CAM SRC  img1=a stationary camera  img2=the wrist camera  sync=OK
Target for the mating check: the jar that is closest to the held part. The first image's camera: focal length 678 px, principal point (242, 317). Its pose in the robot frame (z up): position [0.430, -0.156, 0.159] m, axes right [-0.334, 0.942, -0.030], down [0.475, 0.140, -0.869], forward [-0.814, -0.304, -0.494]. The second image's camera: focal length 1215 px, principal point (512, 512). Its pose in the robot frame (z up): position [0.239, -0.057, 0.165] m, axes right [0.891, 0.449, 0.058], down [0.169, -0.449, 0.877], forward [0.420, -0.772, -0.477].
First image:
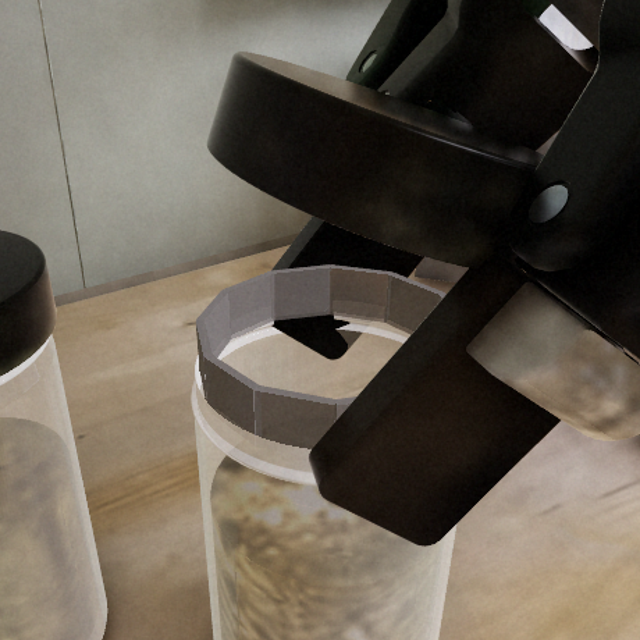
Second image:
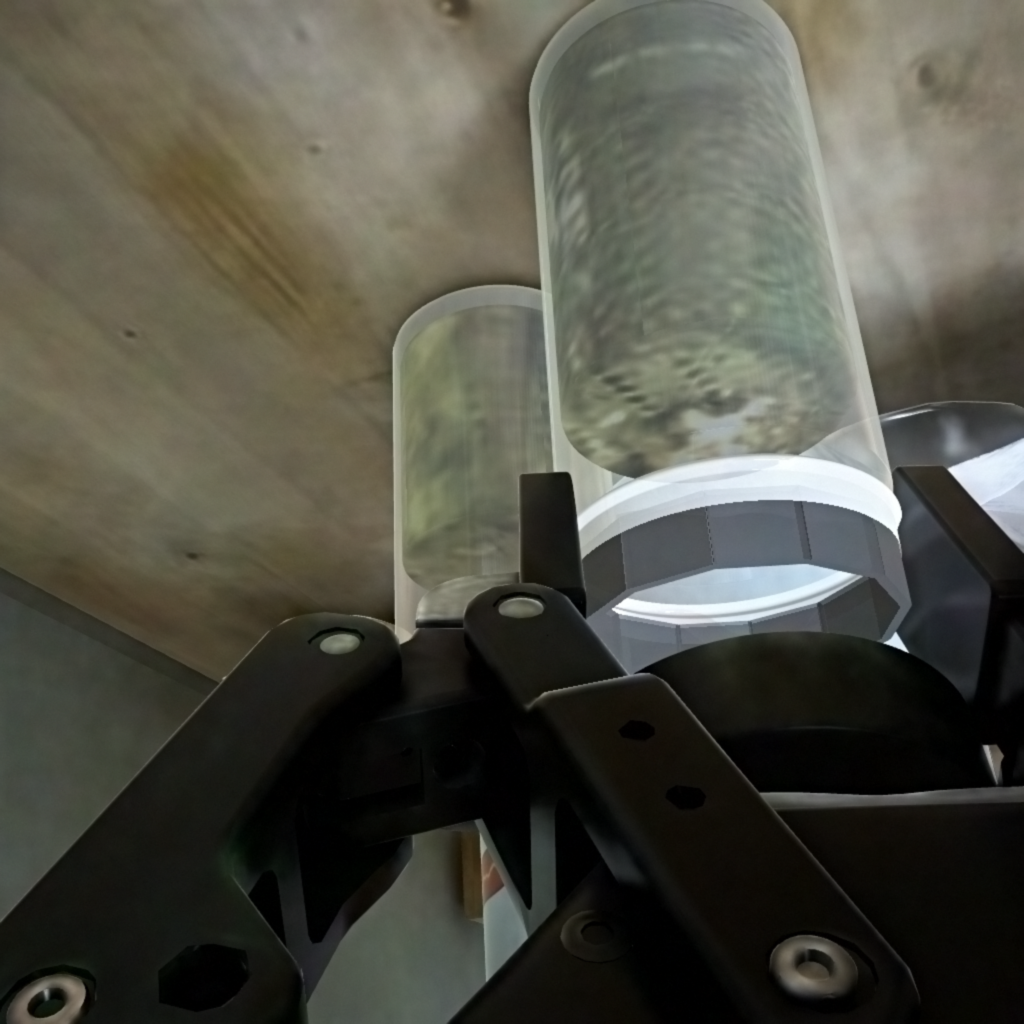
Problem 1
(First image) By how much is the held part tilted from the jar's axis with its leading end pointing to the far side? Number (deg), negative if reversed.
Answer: -8

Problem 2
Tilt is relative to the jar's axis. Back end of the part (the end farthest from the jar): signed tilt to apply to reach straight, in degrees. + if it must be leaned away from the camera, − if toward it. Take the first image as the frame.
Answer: -8°

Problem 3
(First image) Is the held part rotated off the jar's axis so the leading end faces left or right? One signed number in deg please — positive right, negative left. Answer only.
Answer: -18

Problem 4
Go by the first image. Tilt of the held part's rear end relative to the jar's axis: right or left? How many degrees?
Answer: right, 18 deg

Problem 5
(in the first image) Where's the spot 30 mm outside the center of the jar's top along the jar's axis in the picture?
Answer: (340, 134)

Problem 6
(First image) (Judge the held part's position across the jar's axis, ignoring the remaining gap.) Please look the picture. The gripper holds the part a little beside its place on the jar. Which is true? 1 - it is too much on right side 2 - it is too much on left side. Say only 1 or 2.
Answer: 1

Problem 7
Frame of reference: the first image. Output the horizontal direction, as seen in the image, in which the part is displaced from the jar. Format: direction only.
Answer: right

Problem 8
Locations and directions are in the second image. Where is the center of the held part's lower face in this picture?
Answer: (763, 770)

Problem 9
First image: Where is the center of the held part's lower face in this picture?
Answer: (369, 197)

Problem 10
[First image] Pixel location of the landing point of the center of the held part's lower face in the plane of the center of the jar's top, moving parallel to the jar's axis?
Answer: (361, 315)

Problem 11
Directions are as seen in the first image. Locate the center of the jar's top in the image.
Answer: (333, 320)

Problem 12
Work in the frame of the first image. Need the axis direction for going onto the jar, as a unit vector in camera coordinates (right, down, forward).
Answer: [0.03, 0.87, 0.49]

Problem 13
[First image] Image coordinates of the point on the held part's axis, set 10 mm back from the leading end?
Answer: (396, 131)

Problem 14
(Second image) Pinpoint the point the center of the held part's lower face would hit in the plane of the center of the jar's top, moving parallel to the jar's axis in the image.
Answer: (738, 618)

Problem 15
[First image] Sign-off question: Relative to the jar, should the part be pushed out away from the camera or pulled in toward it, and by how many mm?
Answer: In toward the camera, 2.2 mm

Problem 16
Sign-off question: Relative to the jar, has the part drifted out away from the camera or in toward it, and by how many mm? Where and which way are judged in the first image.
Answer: Out away from the camera, 2.2 mm

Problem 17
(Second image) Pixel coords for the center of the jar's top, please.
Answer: (739, 633)

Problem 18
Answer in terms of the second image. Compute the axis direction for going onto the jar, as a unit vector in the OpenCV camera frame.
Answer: [-0.06, -0.88, 0.48]

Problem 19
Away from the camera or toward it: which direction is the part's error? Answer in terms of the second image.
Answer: Toward the camera.

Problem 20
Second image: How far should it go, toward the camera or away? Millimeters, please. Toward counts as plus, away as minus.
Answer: -5.1 mm
